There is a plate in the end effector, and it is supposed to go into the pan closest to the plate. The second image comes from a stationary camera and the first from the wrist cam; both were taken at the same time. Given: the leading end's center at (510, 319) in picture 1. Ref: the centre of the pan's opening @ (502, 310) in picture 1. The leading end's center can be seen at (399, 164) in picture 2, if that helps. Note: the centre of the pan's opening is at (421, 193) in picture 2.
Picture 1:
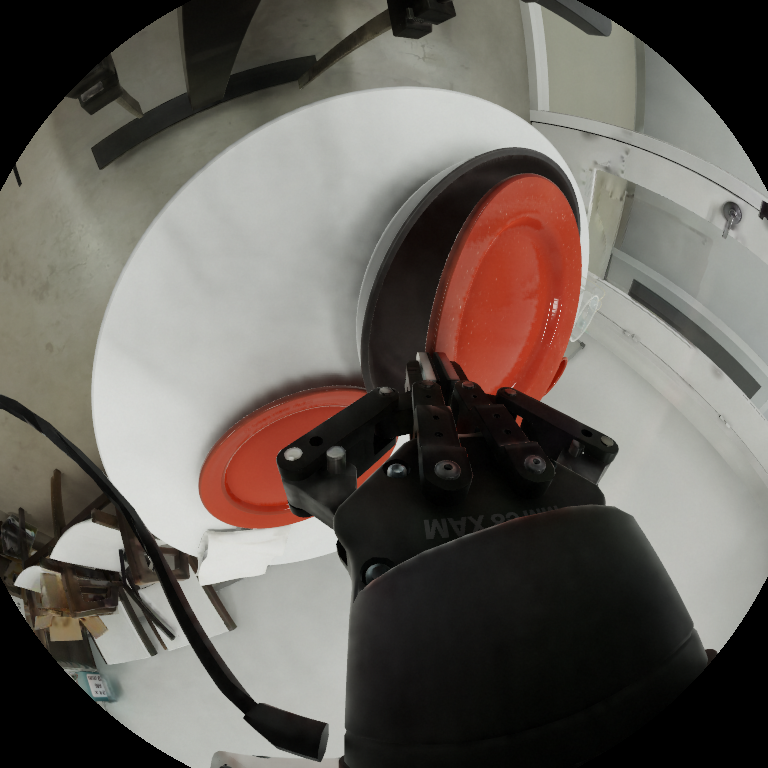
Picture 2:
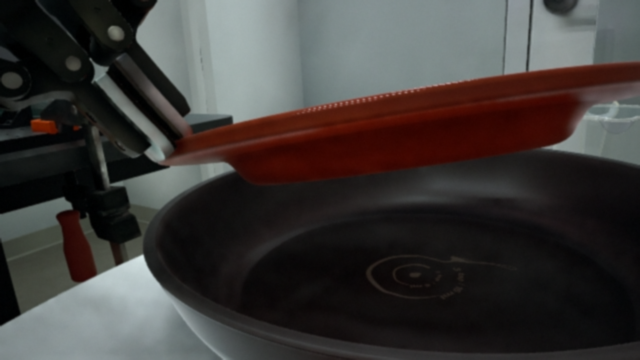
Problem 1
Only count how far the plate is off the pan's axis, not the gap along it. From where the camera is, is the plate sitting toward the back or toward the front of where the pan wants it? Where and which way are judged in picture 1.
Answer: front

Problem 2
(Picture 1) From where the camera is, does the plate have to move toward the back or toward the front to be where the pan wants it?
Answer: back

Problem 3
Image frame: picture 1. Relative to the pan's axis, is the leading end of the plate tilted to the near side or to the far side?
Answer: far side

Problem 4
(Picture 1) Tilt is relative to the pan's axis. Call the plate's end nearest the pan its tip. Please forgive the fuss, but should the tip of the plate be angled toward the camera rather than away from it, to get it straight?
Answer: Yes

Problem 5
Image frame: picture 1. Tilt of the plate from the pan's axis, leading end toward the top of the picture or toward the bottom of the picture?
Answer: down
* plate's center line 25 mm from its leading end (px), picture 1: (533, 327)
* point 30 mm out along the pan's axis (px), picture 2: (421, 144)
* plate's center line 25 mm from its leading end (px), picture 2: (393, 120)
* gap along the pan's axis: 20.3 mm
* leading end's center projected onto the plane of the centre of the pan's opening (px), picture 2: (400, 198)
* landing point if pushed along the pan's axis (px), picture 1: (494, 308)
